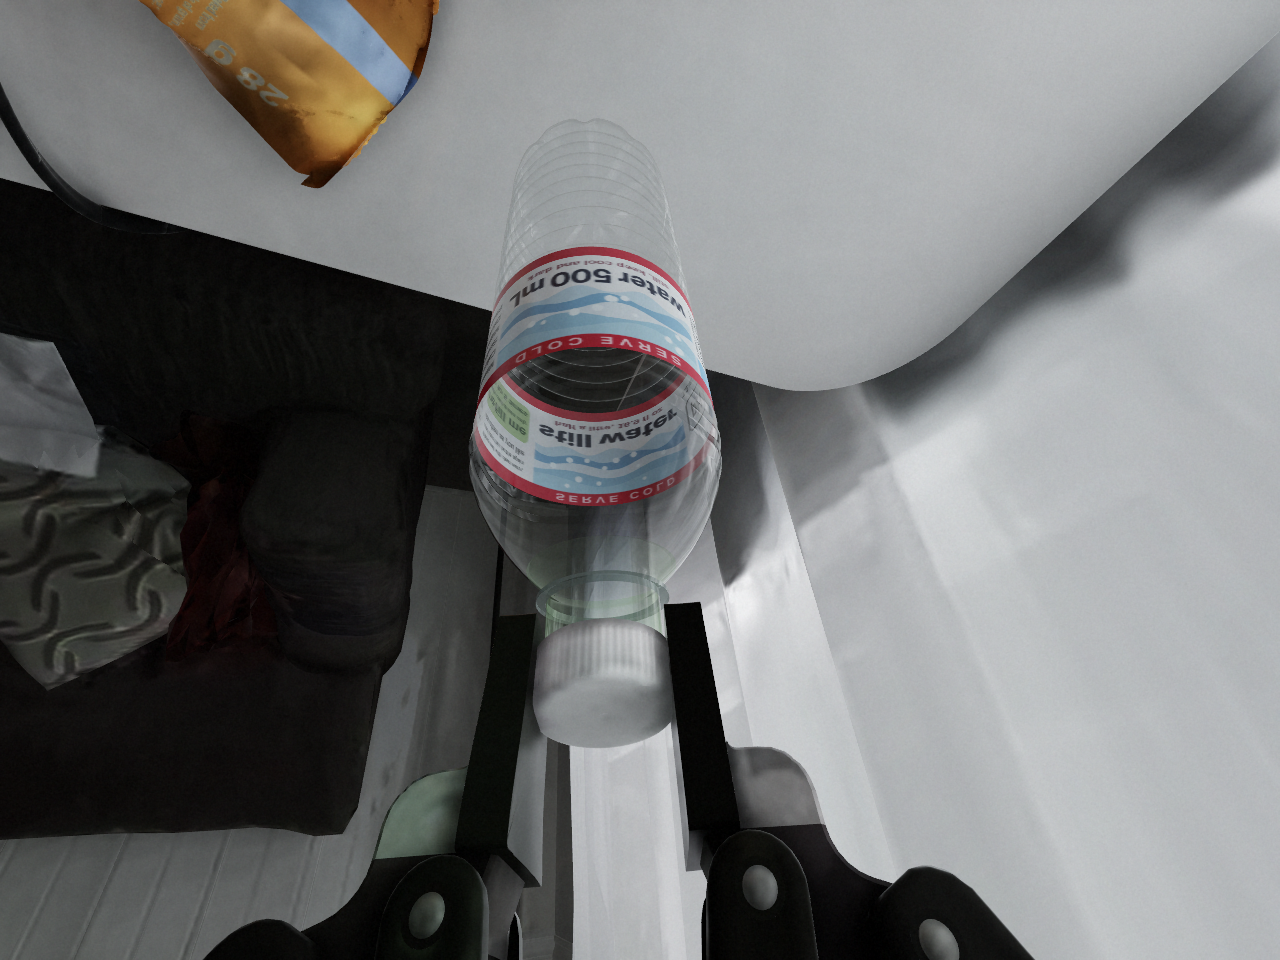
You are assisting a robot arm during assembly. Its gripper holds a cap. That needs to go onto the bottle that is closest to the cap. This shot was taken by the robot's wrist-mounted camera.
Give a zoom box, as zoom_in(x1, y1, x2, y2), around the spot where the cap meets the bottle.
zoom_in(480, 500, 700, 720)
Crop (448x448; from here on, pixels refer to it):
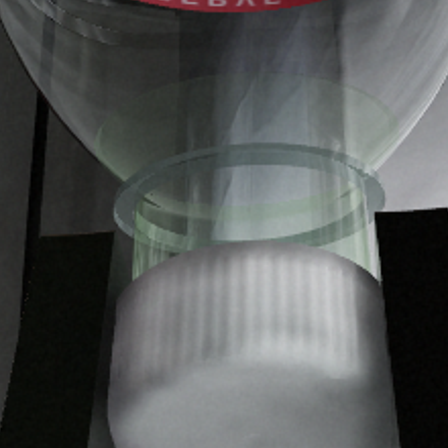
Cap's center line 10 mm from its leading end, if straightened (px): (256, 440)
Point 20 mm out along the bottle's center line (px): (258, 423)
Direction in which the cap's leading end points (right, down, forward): [-0.07, -0.62, 0.78]
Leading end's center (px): (252, 327)
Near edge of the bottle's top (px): (249, 156)

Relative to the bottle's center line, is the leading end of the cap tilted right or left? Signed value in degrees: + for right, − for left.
1
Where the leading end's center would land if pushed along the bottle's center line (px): (248, 213)
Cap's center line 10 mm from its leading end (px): (254, 429)
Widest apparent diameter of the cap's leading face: 283 px
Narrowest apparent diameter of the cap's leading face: 159 px

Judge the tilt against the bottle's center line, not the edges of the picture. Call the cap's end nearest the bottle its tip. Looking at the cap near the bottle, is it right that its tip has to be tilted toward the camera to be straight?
Yes

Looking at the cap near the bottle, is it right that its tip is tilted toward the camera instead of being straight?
No
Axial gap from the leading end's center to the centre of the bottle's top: 11.5 mm
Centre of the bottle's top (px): (251, 214)
